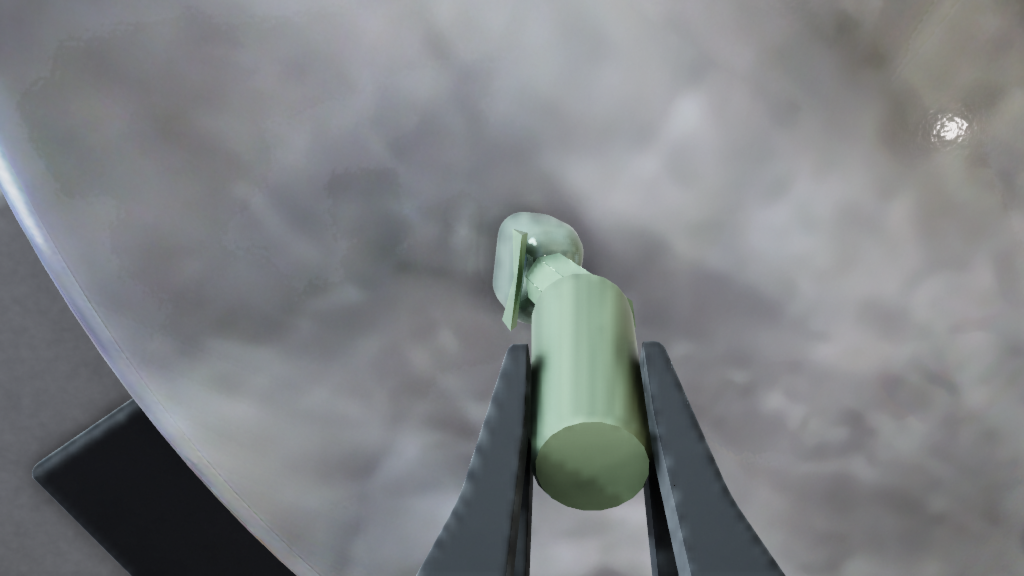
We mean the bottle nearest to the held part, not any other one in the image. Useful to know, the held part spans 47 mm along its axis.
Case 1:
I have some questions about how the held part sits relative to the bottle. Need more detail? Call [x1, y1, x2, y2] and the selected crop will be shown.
[440, 236, 780, 576]
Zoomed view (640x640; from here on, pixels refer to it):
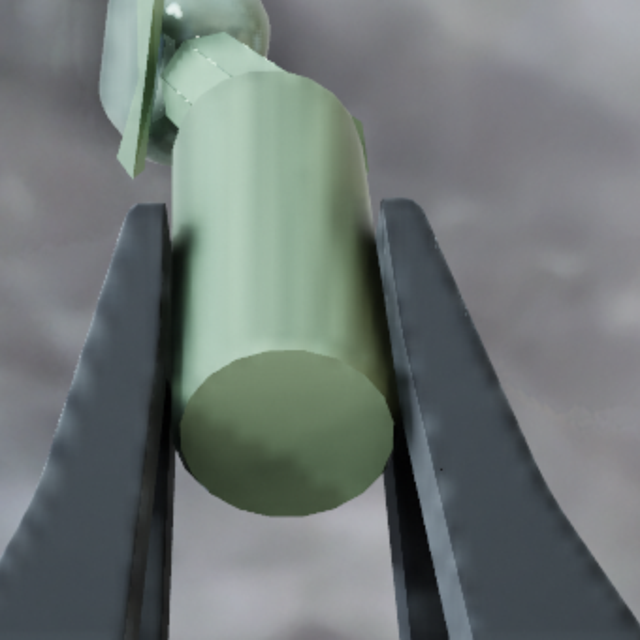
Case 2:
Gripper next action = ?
Swing the held part's tail end 14.1° to the right and 13.9° toward the top of the picture, pivoting on its leading end. Move the held part 7.1 mm to the right and 3.4 mm toward the bottom of the picture. Then guide it straight on.
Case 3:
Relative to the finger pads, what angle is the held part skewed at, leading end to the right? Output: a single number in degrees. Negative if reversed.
-0.2
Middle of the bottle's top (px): (305, 161)
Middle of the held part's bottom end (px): (266, 153)
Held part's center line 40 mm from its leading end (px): (282, 381)
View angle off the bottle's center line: 24.0°
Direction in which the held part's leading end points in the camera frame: [0.05, -0.45, 0.89]
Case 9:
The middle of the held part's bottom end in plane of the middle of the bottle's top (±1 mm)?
No
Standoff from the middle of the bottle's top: 7.5 mm
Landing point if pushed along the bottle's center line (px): (247, 136)
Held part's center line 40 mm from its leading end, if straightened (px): (406, 275)
